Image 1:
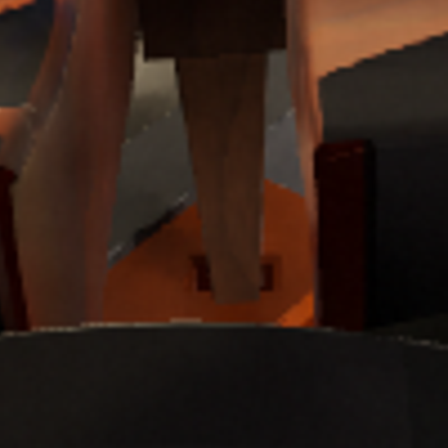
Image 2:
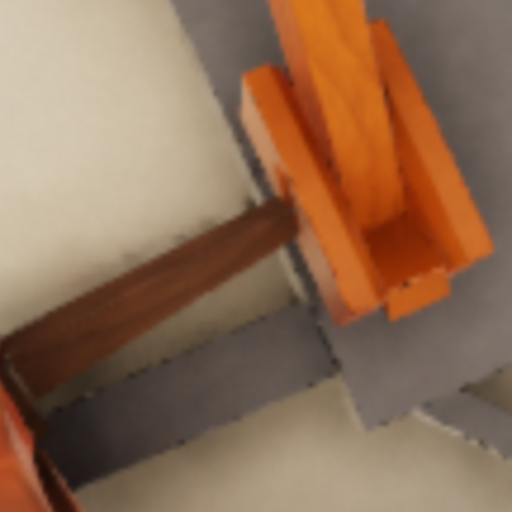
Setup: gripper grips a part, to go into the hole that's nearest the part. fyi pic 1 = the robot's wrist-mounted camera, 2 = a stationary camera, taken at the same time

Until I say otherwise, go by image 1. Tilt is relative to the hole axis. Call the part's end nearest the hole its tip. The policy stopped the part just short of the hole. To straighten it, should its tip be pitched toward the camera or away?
Its tip should be pitched toward the camera.
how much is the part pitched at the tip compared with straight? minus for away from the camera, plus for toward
-7°
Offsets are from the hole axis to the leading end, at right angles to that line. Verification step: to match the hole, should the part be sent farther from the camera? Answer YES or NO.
YES
